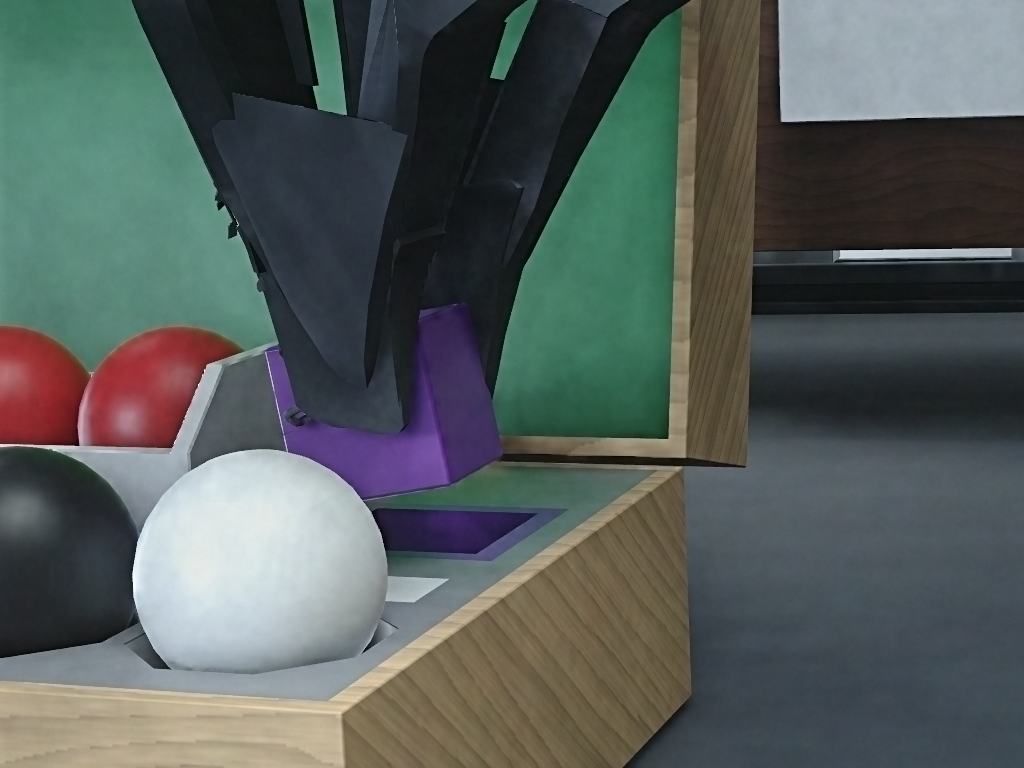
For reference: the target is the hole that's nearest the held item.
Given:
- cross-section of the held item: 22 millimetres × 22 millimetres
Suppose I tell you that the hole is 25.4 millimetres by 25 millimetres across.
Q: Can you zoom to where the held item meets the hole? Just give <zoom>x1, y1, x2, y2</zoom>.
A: <zoom>130, 230, 620, 720</zoom>
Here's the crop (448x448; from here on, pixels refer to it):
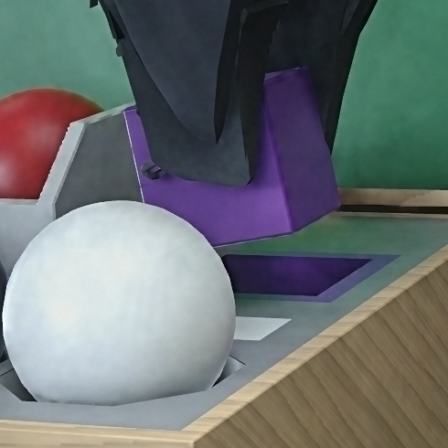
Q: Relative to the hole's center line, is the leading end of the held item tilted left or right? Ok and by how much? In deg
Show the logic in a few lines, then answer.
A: Leading end at [250, 232]
10 mm back along its center line: [236, 166]
If it were straight, that would be at [246, 165]
The difference has a component of 10.7 px left
At about 6.84 px/mm, that's 10.7 / 6.84 = 1.6 mm
Its tail end leans asin(1.6 / 10) = 9° that way, so its leading end points right
Final answer: 9° right
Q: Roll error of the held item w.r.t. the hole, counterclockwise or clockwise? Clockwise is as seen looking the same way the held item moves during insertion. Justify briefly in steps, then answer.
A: Across its leading end, its midline runs from [182, 243] to [319, 220]
Matched to the hole, that would run from [184, 242] to [318, 221]
So it's rolled about 3° counterclockwise
Final answer: Counterclockwise
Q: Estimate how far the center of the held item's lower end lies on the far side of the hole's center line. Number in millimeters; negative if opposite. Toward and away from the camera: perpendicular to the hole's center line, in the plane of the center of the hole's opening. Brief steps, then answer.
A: Leading end at [250, 232], hole at [269, 274]
Gap along the axis ≈ 9.2 mm
Pushed straight in, it lands at [253, 293]
Its miss has a component of 18.2 px towards the camera
Scale that way ≈ 1.48 px/mm
Offset = 18.2 / 1.48 = 12.3 mm
Final answer: -12.3
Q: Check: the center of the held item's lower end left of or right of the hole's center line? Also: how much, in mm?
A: 2.5 mm left
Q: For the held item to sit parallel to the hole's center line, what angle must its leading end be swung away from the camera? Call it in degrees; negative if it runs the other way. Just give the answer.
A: 5
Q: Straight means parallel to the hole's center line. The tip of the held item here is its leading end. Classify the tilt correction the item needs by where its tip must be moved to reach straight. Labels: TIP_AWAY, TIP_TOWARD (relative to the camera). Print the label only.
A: TIP_AWAY
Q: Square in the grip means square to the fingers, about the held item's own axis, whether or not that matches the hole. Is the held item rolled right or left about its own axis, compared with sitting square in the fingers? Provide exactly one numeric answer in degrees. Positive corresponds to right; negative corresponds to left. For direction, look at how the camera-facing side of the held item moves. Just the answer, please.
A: 7
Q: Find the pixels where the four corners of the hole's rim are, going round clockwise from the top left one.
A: [159, 290], [229, 253], [374, 259], [314, 296]
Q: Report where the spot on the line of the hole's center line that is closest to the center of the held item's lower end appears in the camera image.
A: [266, 215]
